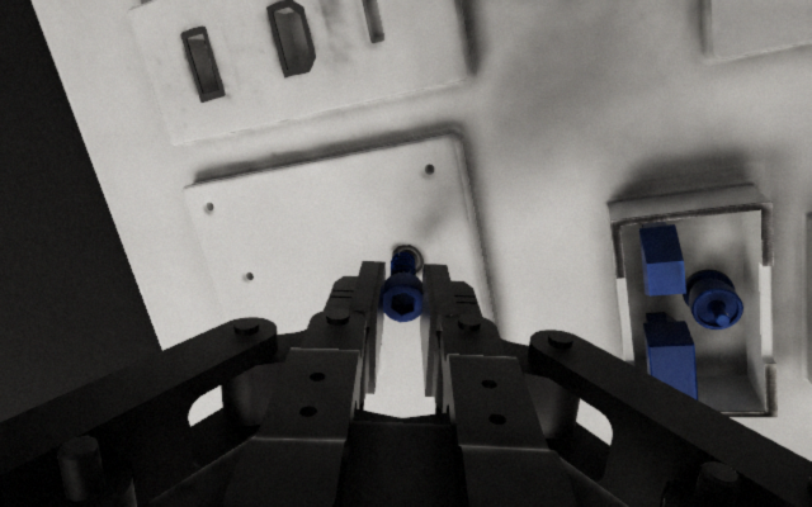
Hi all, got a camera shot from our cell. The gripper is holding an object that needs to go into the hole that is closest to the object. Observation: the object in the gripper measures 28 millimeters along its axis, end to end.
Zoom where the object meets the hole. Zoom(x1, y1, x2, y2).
zoom(340, 190, 470, 320)
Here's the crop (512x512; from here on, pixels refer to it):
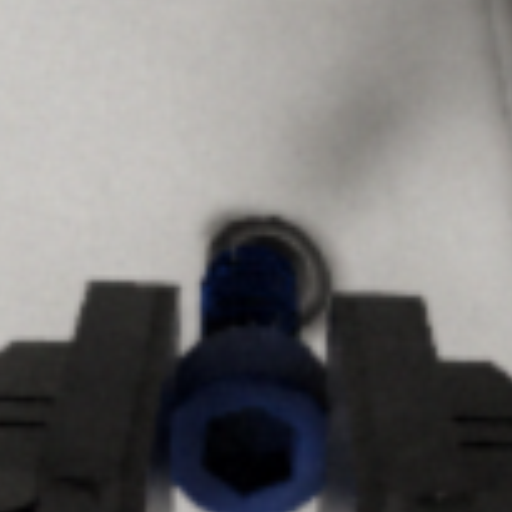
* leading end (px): (249, 284)
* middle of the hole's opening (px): (266, 277)
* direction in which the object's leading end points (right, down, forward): [-0.01, -0.41, 0.91]
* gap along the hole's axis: 9.6 mm
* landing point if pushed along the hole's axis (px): (282, 247)
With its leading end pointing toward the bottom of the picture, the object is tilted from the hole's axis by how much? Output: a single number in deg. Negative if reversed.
-4
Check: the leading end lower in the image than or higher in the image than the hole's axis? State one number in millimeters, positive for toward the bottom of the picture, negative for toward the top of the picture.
-2.9
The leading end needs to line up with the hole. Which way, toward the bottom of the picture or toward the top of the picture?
down
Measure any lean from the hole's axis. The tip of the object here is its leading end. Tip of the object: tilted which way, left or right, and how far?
18° to the left
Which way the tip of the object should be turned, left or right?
It should be turned to the right.
